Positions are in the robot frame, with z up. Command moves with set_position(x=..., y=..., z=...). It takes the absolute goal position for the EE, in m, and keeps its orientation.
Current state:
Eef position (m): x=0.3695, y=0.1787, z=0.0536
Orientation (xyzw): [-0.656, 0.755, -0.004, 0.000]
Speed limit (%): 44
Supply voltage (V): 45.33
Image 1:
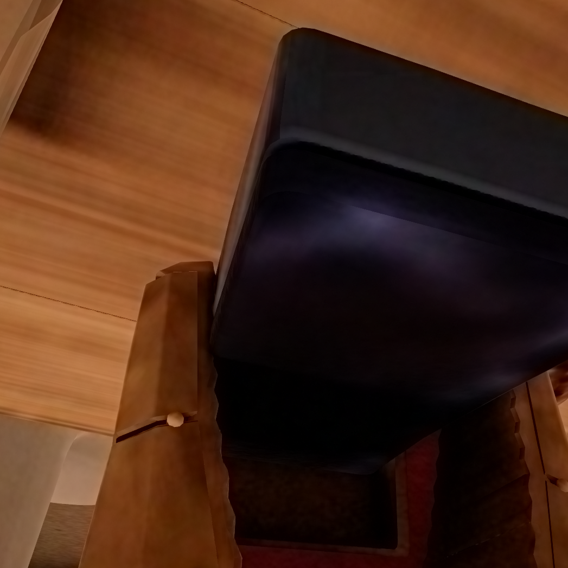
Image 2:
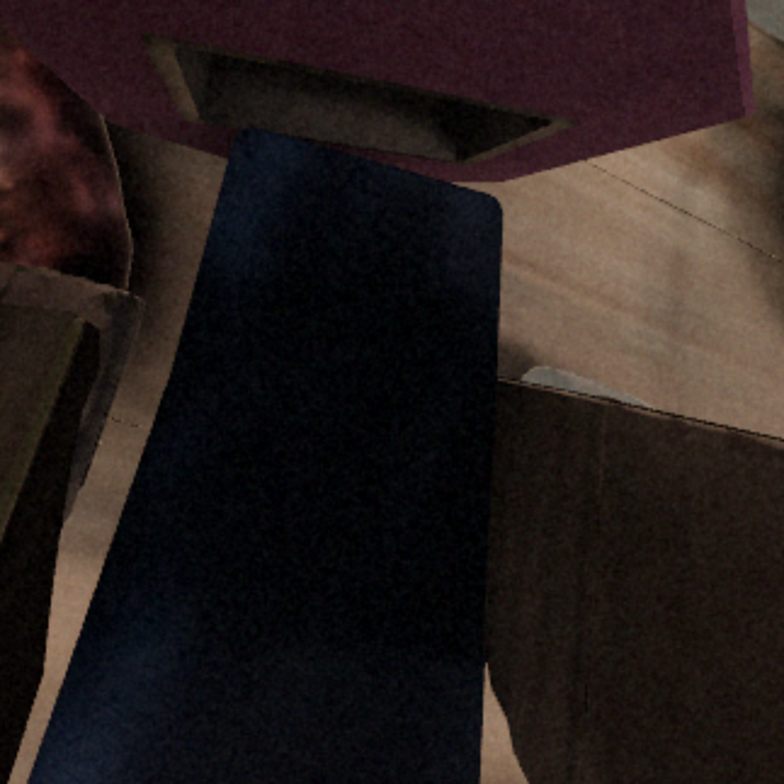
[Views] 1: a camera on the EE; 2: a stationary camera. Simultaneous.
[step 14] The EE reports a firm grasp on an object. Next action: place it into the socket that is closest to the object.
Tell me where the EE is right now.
x=0.3695, y=0.1787, z=0.0536
